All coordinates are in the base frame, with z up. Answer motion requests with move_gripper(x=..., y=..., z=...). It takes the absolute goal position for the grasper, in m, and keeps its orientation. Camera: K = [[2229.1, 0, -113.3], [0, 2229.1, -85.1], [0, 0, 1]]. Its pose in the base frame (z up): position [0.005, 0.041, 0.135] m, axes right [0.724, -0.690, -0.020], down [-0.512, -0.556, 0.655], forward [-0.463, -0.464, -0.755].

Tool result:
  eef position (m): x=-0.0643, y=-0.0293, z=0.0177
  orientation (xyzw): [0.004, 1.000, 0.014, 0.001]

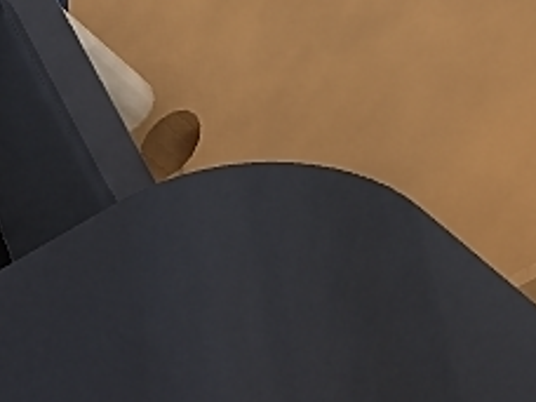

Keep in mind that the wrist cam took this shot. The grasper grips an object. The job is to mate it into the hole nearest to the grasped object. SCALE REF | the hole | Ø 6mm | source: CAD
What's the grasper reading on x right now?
-0.0643 m
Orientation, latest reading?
[0.004, 1.000, 0.014, 0.001]
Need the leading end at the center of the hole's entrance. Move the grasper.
move_gripper(x=-0.0645, y=-0.0333, z=0.0180)
